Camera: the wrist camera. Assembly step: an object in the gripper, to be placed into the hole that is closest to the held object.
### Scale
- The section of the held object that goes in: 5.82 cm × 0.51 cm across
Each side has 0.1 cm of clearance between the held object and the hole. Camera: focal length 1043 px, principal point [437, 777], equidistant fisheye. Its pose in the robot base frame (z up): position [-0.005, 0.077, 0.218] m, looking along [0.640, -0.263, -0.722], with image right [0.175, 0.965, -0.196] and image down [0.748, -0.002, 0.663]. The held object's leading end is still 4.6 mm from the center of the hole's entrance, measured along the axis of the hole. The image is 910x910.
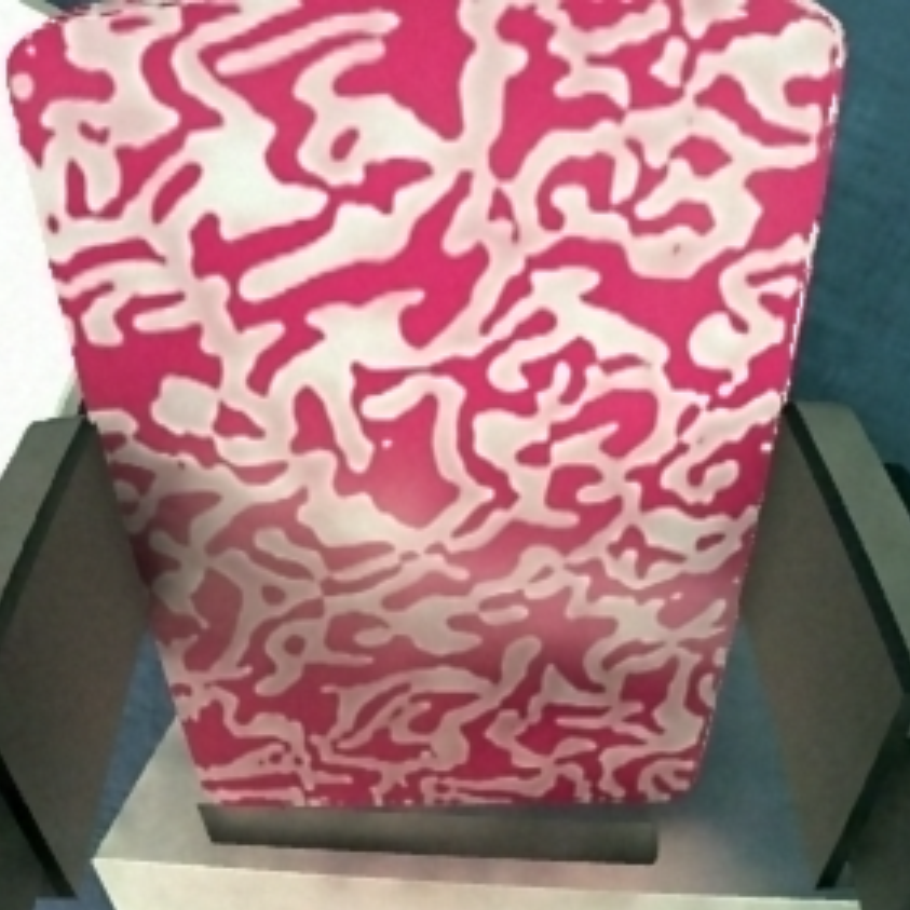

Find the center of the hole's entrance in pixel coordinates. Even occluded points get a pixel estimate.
[408, 834]
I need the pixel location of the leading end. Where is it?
[448, 793]
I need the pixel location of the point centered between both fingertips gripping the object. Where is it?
[440, 497]
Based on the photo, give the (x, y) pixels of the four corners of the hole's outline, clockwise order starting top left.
[196, 803], [660, 824], [657, 867], [177, 841]
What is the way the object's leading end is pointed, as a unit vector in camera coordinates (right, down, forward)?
[0.03, 0.62, 0.78]
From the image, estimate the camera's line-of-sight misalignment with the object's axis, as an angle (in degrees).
38°
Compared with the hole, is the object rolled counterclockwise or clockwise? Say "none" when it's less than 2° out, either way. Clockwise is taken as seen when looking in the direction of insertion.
Counterclockwise
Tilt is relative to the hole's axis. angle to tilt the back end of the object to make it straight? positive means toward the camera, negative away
-11°
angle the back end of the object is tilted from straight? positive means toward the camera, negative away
+11°
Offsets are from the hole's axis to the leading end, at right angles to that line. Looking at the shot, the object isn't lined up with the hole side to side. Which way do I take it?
Left
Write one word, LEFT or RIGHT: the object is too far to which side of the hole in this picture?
RIGHT
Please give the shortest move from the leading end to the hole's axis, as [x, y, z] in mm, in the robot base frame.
[-0.2, -5.1, 2.5]
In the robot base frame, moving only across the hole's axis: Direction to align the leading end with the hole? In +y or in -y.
-y
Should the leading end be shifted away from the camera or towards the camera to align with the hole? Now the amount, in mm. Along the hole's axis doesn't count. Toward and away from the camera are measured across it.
Towards, 0.7 mm
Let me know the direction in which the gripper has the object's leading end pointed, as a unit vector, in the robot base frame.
[0.97, -0.18, -0.16]
